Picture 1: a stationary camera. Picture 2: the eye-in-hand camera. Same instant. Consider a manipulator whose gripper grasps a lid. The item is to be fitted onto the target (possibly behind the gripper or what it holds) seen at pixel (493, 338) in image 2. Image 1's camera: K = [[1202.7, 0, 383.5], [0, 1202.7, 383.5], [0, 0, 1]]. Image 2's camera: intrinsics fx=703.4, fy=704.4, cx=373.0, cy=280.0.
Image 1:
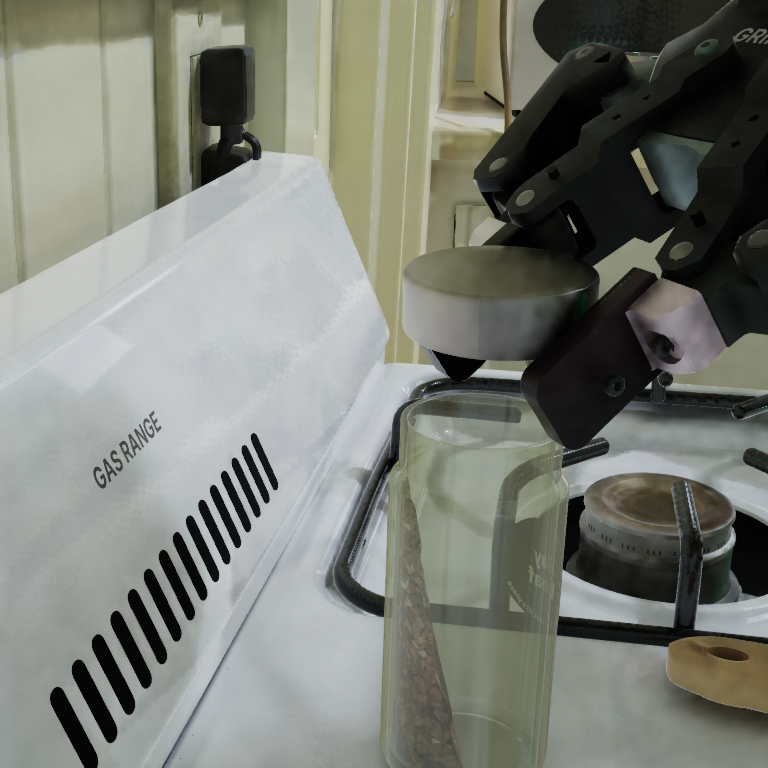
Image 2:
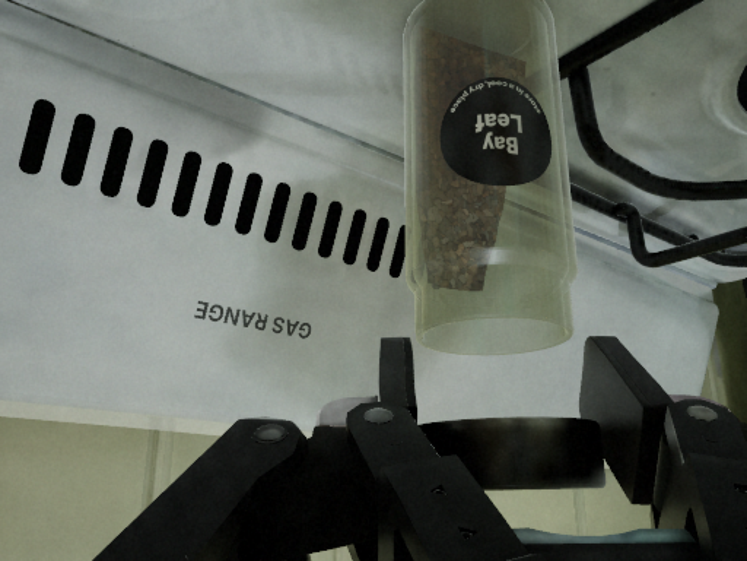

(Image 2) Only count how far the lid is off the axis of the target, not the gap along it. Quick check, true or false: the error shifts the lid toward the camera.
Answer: True
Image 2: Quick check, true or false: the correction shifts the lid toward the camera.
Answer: False
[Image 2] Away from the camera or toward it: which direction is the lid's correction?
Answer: Away from the camera.
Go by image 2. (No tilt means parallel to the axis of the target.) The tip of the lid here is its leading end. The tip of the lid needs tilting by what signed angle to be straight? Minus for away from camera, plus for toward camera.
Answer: -2°
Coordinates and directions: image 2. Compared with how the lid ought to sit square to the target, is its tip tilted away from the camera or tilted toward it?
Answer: Toward it
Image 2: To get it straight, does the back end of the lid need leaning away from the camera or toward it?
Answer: Toward the camera
